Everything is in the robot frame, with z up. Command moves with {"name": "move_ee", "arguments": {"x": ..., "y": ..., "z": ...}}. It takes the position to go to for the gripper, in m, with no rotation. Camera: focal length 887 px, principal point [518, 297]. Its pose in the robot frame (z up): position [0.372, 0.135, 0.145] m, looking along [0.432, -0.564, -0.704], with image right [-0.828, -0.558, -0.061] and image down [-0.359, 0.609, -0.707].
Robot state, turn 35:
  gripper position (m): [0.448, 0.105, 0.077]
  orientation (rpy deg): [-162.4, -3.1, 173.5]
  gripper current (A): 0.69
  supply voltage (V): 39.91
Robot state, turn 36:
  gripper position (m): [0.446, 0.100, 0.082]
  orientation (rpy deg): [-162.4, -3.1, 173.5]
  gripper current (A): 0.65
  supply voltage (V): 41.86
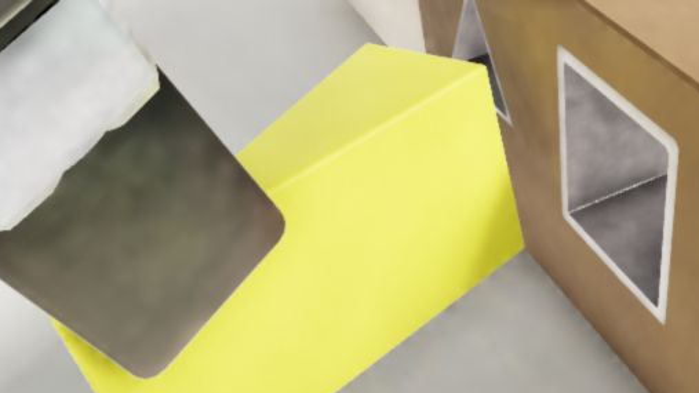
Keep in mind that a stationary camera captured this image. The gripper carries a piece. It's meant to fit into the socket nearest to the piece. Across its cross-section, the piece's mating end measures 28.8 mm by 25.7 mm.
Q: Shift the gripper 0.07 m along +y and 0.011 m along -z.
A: {"name": "move_ee", "arguments": {"x": 0.446, "y": 0.170, "z": 0.071}}
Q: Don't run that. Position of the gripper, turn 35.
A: [0.448, 0.105, 0.077]
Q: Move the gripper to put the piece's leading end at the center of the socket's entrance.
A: {"name": "move_ee", "arguments": {"x": 0.426, "y": 0.087, "z": 0.073}}
